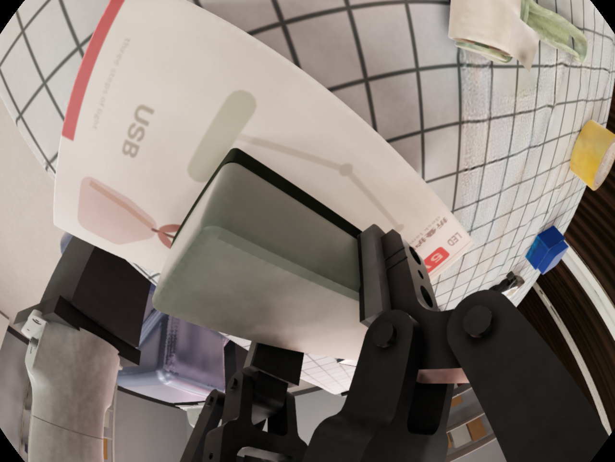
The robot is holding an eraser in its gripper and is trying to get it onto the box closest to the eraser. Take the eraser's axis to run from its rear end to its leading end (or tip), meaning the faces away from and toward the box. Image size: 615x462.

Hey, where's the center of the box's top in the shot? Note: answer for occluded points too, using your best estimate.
(303, 240)
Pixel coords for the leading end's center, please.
(321, 264)
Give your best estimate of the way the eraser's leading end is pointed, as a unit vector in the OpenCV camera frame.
[-0.07, -0.72, 0.70]
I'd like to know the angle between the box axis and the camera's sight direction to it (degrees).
45°
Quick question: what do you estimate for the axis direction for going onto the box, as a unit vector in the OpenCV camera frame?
[-0.19, -0.66, 0.73]
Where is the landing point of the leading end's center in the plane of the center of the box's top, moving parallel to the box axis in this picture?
(317, 251)
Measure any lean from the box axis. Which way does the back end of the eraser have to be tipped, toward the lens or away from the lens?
Toward the lens
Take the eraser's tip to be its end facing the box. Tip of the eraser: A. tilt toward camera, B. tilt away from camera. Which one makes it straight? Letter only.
B
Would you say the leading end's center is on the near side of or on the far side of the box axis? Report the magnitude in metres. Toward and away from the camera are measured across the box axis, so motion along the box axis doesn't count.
far side, 0.0084 m
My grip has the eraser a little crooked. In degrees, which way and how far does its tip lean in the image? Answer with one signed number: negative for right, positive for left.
-8°
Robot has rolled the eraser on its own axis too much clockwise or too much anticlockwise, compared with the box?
clockwise
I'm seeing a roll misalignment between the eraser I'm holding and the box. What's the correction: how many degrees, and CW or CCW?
2° CCW
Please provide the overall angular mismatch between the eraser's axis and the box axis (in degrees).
8°
